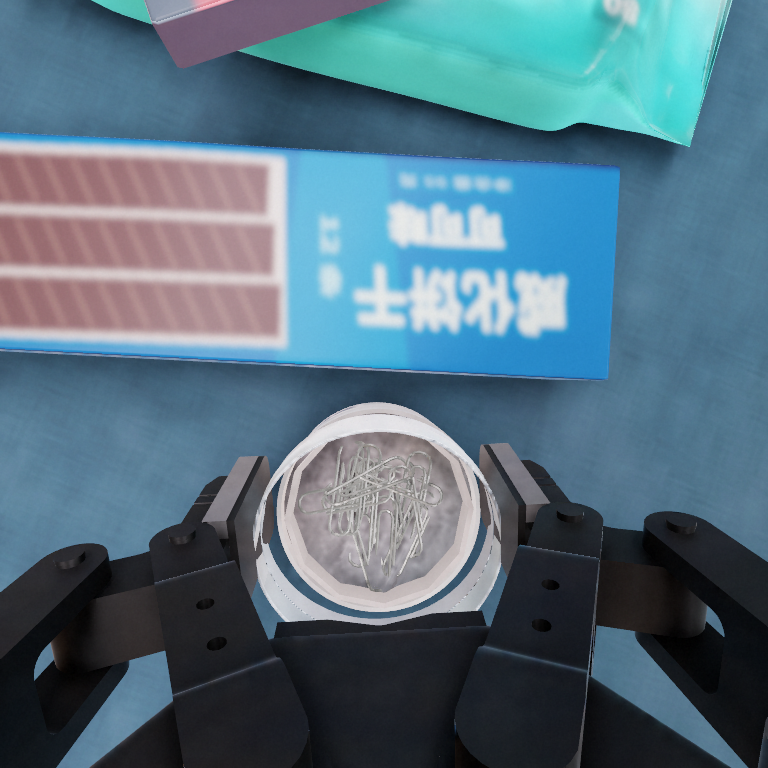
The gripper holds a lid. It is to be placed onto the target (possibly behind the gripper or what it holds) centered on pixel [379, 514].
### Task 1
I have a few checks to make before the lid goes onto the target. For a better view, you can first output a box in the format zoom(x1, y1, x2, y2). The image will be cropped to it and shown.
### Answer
zoom(160, 230, 570, 640)
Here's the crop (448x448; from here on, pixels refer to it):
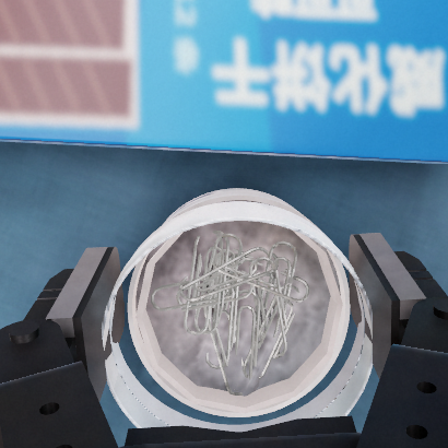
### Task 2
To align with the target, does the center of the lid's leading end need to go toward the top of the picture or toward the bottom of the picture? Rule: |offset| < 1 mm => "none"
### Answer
none
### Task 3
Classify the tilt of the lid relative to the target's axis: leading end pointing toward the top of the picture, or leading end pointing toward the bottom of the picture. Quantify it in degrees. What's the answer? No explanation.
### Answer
13° up
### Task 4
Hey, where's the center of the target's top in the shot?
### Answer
(240, 310)
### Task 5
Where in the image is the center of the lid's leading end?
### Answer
(237, 318)
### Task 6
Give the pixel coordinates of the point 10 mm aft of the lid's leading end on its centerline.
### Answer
(238, 340)
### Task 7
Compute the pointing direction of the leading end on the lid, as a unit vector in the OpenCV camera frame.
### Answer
[-0.04, -0.24, 0.97]
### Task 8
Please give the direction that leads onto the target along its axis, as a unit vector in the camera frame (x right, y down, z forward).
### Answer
[-0.04, -0.01, 1.00]
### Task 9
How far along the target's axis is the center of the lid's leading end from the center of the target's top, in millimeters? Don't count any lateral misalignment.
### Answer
Unclear when looking along the axis: about 0 to 11 mm. A look from the side would settle it.
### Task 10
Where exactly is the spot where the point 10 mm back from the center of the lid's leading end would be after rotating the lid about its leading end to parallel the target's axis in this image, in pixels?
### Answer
(238, 330)
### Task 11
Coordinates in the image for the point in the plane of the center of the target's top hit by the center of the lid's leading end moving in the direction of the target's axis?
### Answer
(236, 310)
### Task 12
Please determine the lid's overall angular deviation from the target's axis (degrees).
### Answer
13
